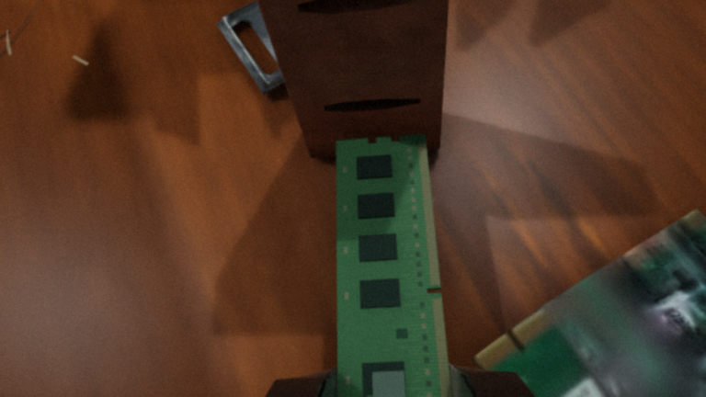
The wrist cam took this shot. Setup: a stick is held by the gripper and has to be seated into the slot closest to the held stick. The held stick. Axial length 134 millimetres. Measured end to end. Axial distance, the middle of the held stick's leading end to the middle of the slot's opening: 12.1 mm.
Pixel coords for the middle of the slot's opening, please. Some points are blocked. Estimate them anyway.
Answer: [371, 105]

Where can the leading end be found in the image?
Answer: [380, 137]

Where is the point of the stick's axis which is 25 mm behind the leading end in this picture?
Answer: [383, 202]

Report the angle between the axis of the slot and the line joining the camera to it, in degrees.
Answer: 54

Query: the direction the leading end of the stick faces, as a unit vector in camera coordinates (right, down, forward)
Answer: [-0.01, -0.87, 0.49]

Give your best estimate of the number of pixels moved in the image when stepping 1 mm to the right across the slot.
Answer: 2.9

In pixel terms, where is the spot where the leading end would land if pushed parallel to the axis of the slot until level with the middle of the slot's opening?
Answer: [379, 108]

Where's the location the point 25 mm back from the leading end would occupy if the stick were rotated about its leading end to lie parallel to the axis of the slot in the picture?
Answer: [383, 204]

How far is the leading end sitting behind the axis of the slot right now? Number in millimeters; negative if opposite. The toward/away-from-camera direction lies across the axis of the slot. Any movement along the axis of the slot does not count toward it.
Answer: 2.1

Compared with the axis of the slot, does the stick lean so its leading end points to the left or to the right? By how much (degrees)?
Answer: 0°

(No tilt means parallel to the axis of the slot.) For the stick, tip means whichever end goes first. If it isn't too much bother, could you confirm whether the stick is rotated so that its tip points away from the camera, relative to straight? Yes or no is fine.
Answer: Yes
